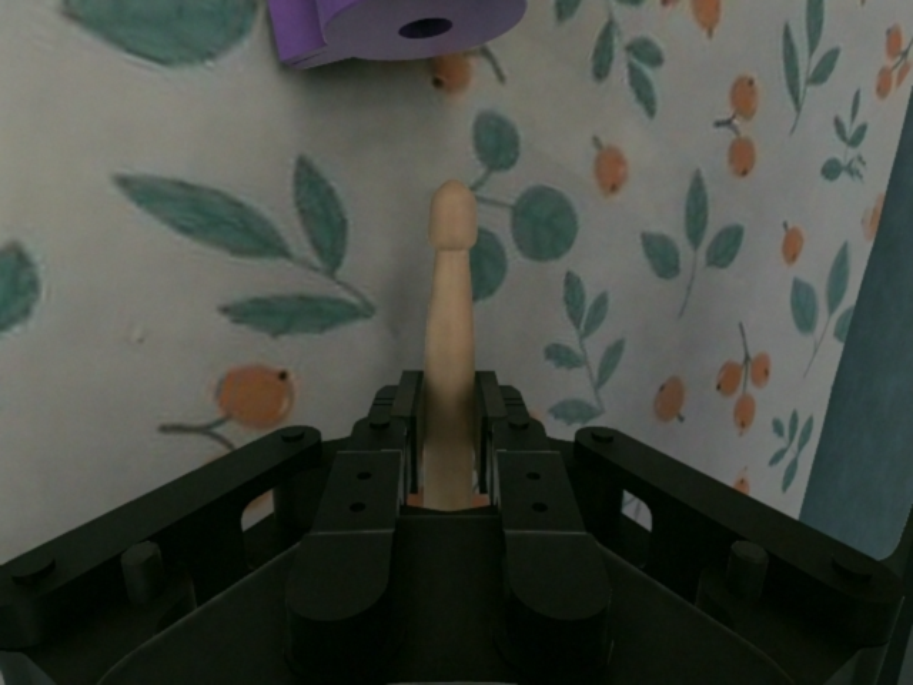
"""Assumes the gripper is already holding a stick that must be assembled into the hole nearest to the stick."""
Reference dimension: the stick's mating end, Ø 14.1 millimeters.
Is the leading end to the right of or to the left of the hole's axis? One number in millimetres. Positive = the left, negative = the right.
-1.9
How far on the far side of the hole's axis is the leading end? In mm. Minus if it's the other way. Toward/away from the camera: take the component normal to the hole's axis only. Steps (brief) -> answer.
Leading end at (453, 179), hole at (425, 28)
Gap along the axis ≈ 40.4 mm
Pushed straight in, it lands at (430, 13)
Its miss has a component of 14.1 px nearer to the camera
Scale that way ≈ 1.36 px/mm
Offset = 14.1 / 1.36 = 10.4 mm
So: -10.4
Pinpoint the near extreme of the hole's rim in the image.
(424, 18)
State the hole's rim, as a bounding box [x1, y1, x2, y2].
[398, 17, 452, 38]
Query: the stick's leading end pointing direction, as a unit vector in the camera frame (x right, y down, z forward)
[0.01, -0.97, -0.26]
